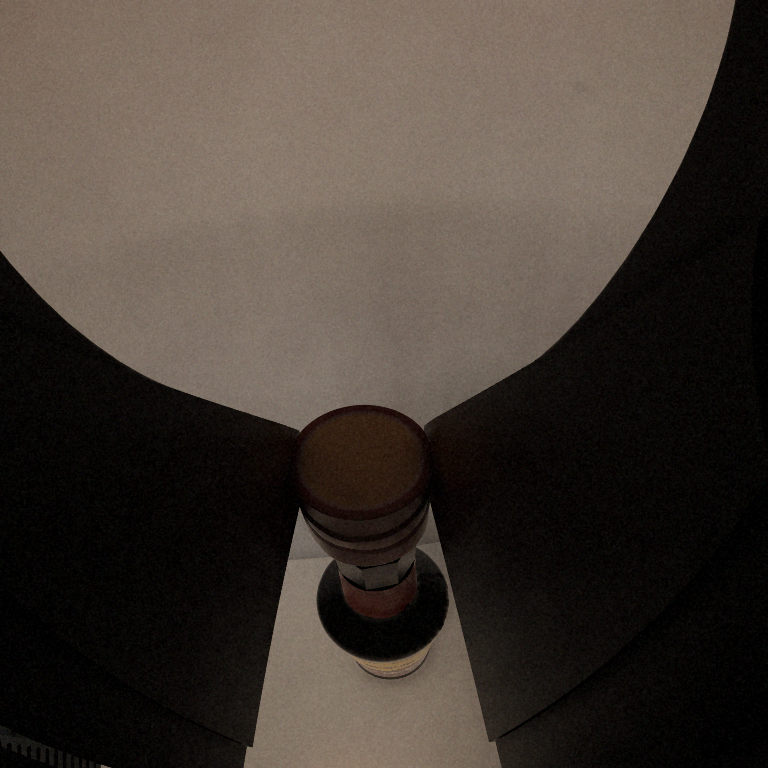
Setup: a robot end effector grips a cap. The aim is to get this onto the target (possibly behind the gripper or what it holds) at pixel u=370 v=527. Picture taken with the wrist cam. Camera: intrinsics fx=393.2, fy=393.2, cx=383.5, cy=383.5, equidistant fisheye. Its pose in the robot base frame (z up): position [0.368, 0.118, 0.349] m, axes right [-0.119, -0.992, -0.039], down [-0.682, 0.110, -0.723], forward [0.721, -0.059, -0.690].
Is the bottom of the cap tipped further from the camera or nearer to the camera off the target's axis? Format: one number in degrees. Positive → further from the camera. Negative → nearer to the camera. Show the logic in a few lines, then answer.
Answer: Bottom at (367, 513)
20 mm back along its center line: (361, 467)
If it were straight, that would be at (360, 471)
The difference has a component of 3.6 px further from the camera
At about 3.74 px/mm, that's 3.6 / 3.74 = 1.0 mm
Its top leans asin(1.0 / 20) = 3° that way, so its bottom points nearer to the camera
Final answer: -3
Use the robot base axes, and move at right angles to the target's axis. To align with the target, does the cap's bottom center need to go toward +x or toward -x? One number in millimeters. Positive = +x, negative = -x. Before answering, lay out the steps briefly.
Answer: Move to the right ≈ 0.3 mm, along [0.04, -1.00, 0.00]
Move further from the camera ≈ 2.6 mm, along [1.00, 0.04, 0.00]
x: 0.3 × 0.04 + 2.6 × 1.0 = 2.6 mm
Final answer: 2.6
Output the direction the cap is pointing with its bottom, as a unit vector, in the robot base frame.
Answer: [-0.05, 0.01, -1.00]
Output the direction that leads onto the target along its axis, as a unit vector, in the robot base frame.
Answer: [0.00, 0.00, -1.00]
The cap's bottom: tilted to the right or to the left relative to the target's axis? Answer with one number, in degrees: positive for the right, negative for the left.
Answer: -1
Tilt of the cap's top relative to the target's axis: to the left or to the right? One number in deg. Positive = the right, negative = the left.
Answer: 1
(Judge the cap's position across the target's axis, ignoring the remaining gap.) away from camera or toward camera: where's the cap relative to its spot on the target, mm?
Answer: toward camera, 2.6 mm
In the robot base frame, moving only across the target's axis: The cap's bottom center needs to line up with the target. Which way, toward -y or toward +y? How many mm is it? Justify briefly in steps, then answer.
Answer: Move to the right ≈ 0.3 mm, along [0.04, -1.00, 0.00]
Move further from the camera ≈ 2.6 mm, along [1.00, 0.04, 0.00]
y: 0.3 × -1.0 + 2.6 × 0.04 = -0.2 mm
Final answer: -y, 0.2 mm
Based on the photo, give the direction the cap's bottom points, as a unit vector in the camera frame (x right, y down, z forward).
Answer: [0.04, 0.76, 0.65]
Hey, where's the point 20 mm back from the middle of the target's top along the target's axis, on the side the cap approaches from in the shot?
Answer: (365, 494)
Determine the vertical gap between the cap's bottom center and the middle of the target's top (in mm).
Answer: 14.4 mm
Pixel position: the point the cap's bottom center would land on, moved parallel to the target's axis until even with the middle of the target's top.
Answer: (371, 535)
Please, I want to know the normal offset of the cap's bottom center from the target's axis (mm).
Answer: 2.6 mm
